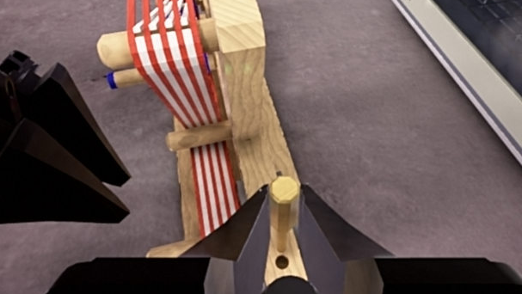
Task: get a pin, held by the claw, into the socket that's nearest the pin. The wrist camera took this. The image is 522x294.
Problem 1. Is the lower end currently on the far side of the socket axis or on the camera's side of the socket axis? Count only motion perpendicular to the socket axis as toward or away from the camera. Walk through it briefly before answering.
Lower end at (281, 248), socket at (282, 261)
Gap along the axis ≈ 0.6 mm
Pushed straight in, it lands at (281, 248)
Its miss has a component of 13.3 px away from the camera
Scale that way ≈ 1.85 px/mm
Offset = 13.3 / 1.85 = 7.2 mm
Answer: Far side
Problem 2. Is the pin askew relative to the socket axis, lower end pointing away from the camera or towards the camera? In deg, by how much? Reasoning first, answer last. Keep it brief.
If it were straight, the pin would be seen about 16° from end-on
It's seen about 16° from end-on
Its tail end leans 16 - 16 = 0°
Answer: 0°
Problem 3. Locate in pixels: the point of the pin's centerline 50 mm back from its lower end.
(283, 214)
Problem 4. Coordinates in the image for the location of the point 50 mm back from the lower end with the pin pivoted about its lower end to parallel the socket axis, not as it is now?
(283, 214)
